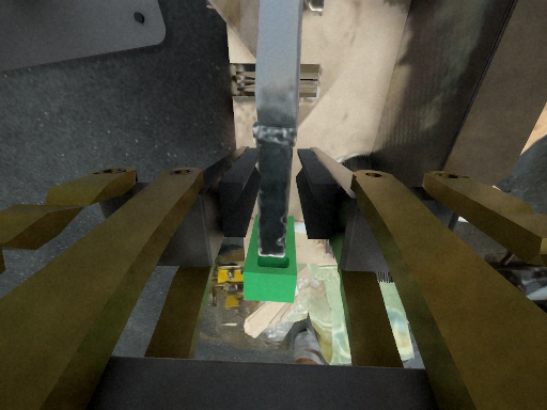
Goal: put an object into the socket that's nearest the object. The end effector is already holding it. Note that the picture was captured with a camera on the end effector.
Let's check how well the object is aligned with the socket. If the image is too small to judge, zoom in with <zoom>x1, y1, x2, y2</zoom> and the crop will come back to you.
<zoom>210, 160, 350, 300</zoom>
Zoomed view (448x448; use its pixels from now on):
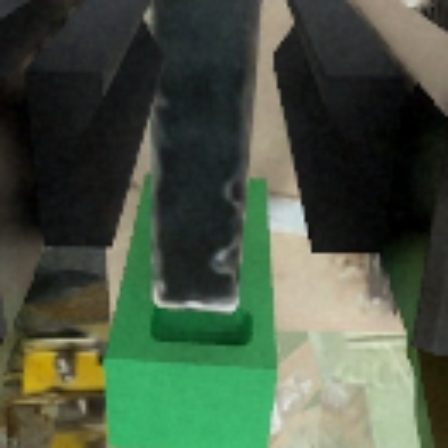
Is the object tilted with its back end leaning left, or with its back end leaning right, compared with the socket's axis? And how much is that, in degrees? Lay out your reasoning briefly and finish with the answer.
Leading end at (196,303)
50 mm back along its center line: (200,136)
If it were straight, that would be at (202,133)
The difference has a component of 2.3 px left
At about 4.62 px/mm, that's 2.3 / 4.62 = 0.5 mm
Its back end leans asin(0.5 / 50) = 1° that way, so its leading end points right
Answer: Left, 1 degree
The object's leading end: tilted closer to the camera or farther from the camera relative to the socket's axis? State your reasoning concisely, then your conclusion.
Leading end at (196,303)
50 mm back along its center line: (200,136)
If it were straight, that would be at (202,133)
The difference has a component of 3.1 px closer to the camera
At about 2.31 px/mm, that's 3.1 / 2.31 = 1.3 mm
Its back end leans asin(1.3 / 50) = 1° that way, so its leading end points farther from the camera
Answer: Farther
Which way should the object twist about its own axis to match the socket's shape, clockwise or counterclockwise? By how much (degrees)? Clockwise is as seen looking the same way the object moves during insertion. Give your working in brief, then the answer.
Across its leading end, its midline runs from (155,300) to (237,306)
Matched to the socket, that would run from (155,301) to (237,305)
So it's rolled about 2° clockwise
Answer: Counterclockwise, 2 degrees
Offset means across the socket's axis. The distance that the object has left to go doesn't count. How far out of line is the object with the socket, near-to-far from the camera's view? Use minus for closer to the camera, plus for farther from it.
-3.4 mm
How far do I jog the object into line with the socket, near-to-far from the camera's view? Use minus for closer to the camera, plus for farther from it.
+3.4 mm
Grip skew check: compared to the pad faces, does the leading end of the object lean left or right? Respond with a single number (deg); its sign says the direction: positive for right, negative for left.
-1
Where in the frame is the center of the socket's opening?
(201,324)
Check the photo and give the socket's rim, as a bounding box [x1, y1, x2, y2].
[149, 303, 252, 346]
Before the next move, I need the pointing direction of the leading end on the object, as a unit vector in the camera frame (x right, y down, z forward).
[-0.02, 0.85, 0.53]
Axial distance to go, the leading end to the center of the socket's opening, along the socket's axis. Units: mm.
10.9 mm
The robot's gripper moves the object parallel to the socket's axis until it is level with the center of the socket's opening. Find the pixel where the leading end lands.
(194,333)
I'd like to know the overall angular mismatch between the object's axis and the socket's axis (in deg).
2 degrees
